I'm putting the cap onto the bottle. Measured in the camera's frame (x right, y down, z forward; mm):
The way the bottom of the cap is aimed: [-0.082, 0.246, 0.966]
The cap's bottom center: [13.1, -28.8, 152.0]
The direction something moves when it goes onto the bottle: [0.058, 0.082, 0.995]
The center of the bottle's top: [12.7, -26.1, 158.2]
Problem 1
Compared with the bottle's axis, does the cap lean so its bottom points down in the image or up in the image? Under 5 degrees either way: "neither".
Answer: Down

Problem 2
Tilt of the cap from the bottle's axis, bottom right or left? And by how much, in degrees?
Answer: 8 degrees left

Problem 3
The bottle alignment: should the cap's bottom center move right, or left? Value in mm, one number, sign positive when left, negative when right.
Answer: 1

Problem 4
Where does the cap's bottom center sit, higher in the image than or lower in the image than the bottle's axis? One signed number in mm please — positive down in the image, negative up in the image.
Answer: -2
